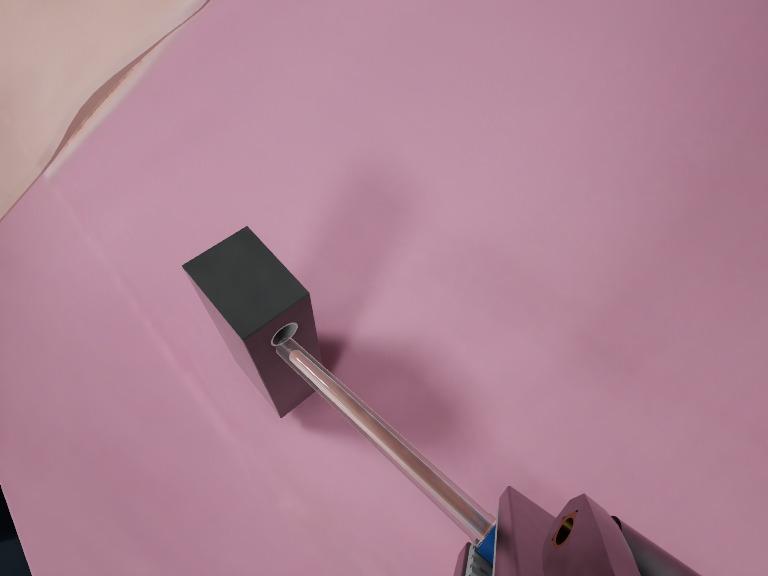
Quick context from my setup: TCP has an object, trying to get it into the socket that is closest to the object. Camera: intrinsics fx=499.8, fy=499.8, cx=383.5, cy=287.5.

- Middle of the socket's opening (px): (284, 334)
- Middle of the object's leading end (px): (282, 344)
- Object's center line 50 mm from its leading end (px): (393, 445)
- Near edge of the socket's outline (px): (280, 329)
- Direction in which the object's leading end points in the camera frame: [-0.72, -0.53, 0.45]
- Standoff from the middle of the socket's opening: 5.3 mm
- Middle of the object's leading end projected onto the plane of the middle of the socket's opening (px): (273, 333)
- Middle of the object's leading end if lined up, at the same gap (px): (293, 345)
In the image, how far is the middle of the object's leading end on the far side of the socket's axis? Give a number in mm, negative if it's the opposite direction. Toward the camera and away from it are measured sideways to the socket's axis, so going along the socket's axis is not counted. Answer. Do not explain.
-6.3
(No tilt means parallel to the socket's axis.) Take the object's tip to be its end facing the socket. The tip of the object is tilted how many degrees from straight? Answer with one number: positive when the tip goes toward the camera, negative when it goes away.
-7.6°
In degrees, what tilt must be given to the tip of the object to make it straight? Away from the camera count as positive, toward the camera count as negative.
-7.6°
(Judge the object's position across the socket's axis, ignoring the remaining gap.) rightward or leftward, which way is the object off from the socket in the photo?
leftward
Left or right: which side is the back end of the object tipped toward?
Right
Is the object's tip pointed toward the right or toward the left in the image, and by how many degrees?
Toward the left, 5.8°
